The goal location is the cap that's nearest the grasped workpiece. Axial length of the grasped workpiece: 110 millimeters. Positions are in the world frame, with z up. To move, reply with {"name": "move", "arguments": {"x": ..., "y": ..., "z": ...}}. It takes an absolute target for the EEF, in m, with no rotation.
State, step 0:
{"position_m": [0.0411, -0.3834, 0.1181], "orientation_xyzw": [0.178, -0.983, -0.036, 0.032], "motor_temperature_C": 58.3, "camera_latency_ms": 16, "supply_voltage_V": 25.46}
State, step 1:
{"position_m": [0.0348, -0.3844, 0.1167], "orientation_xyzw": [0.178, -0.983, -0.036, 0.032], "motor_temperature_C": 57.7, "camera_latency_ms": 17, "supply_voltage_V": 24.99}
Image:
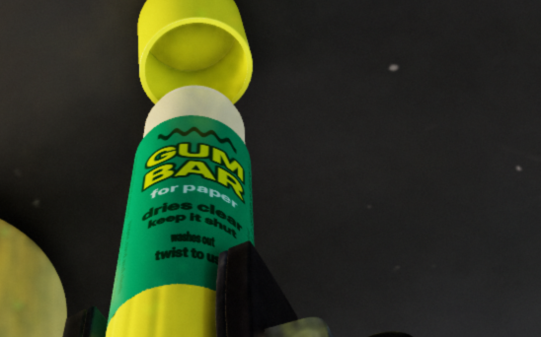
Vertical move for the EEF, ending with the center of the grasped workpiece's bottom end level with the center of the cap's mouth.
{"name": "move", "arguments": {"x": 0.0348, "y": -0.3844, "z": 0.1130}}
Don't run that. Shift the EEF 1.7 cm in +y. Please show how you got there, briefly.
Now at [0.0348, -0.3844, 0.1167]
Move by [0.0000, 0.0170, 0.0000]
x: 0.0348 + 0.0000 = 0.0348
y: -0.3844 + 0.0170 = -0.3674
z: 0.1167 + 0.0000 = 0.1167
So: {"name": "move", "arguments": {"x": 0.0348, "y": -0.3674, "z": 0.1167}}
